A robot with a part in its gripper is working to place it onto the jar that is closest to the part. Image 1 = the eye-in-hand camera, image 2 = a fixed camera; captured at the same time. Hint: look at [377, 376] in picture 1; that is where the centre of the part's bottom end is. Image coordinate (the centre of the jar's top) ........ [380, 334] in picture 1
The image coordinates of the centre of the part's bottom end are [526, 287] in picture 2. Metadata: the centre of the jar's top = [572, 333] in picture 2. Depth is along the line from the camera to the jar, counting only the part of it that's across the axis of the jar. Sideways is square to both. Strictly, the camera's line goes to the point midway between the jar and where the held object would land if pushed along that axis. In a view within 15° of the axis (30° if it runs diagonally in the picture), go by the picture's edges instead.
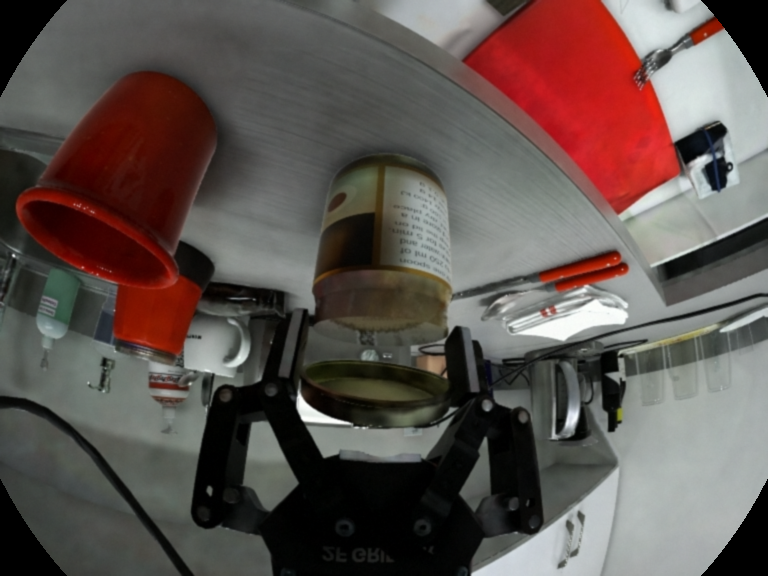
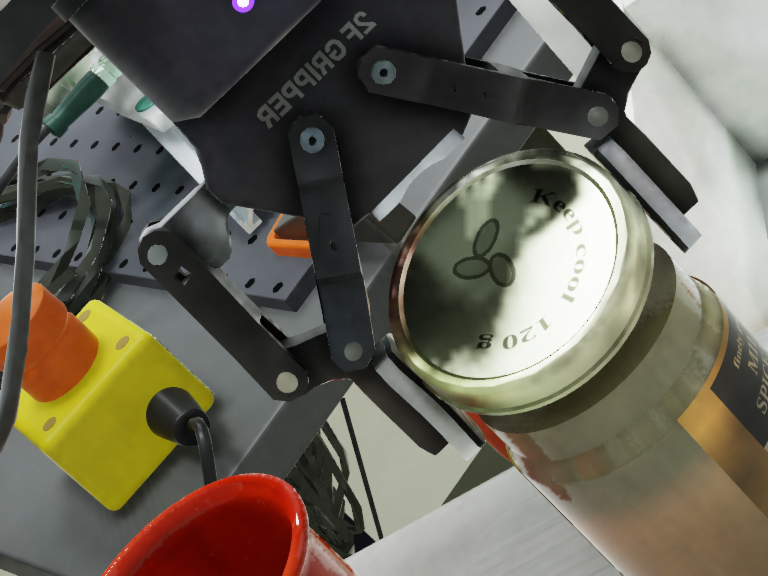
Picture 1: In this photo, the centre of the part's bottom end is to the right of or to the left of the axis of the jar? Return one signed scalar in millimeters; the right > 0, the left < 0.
-0.5

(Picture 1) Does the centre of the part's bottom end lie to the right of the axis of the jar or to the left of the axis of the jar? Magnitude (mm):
Left, 0.5 mm

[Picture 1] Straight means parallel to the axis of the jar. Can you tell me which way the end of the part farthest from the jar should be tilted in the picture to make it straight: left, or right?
Right

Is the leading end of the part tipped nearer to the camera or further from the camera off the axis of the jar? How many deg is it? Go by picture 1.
Nearer, 18.5°

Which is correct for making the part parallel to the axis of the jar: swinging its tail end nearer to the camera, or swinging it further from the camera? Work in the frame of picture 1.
Nearer
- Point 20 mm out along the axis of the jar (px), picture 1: [378, 374]
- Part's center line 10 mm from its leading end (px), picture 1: [375, 395]
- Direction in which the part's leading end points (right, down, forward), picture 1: [0.11, -0.99, 0.04]
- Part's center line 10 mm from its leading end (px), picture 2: [508, 270]
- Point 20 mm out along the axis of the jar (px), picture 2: [528, 287]
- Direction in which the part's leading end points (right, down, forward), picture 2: [0.51, 0.45, 0.74]
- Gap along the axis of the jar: 20.8 mm
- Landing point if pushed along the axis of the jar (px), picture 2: [571, 335]
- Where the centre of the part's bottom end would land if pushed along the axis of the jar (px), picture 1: [379, 334]
